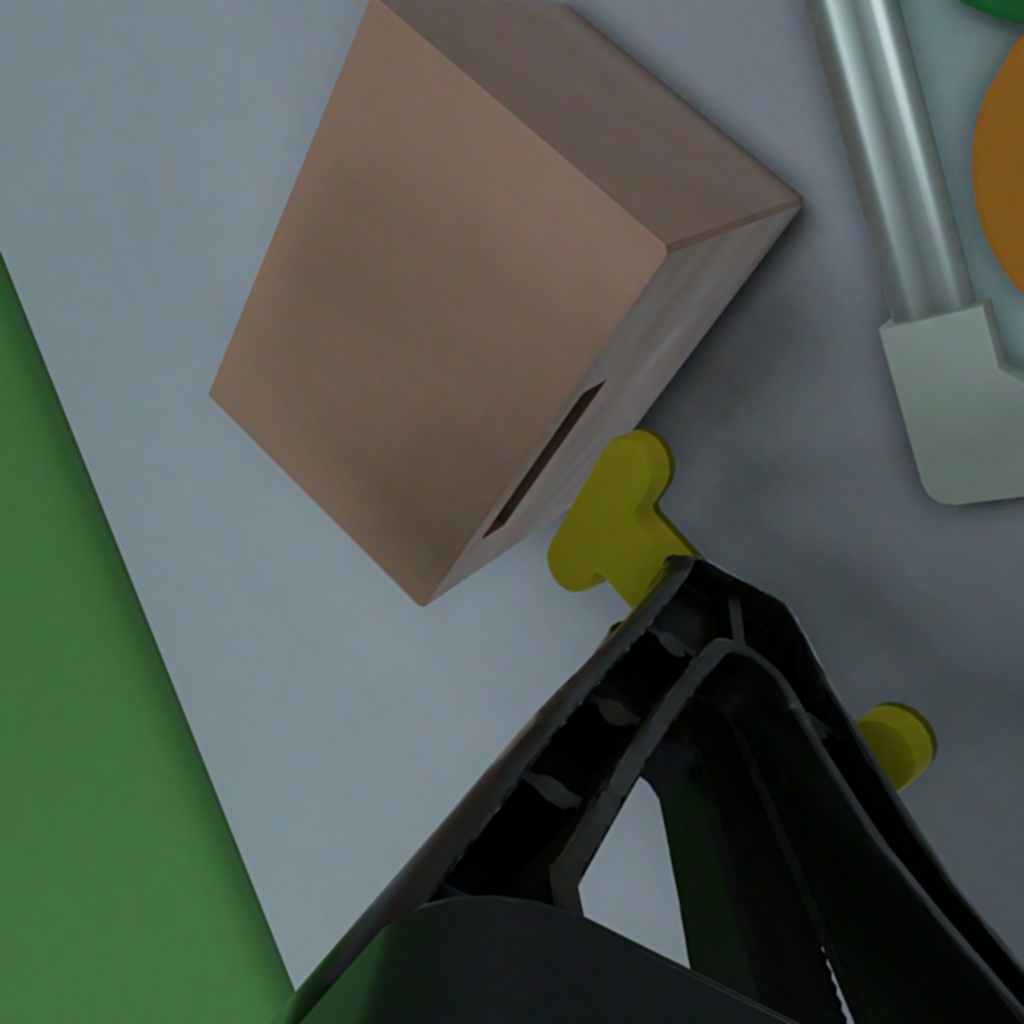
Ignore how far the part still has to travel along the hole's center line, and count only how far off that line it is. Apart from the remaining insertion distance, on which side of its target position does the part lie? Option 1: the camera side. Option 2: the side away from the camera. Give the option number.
2
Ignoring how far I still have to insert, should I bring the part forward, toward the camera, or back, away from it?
I should bring it forward.
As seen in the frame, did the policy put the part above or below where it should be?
Above
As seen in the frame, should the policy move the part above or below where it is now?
Below
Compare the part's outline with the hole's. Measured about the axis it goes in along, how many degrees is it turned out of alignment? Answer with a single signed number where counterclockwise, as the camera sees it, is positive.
+7 degrees
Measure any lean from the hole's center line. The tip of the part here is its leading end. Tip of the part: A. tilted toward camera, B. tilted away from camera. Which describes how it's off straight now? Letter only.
B
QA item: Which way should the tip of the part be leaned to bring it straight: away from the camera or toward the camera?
The tip should be leaned 10° toward the camera.
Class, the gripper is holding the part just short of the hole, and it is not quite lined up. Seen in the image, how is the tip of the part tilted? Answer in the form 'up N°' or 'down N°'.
up 5°
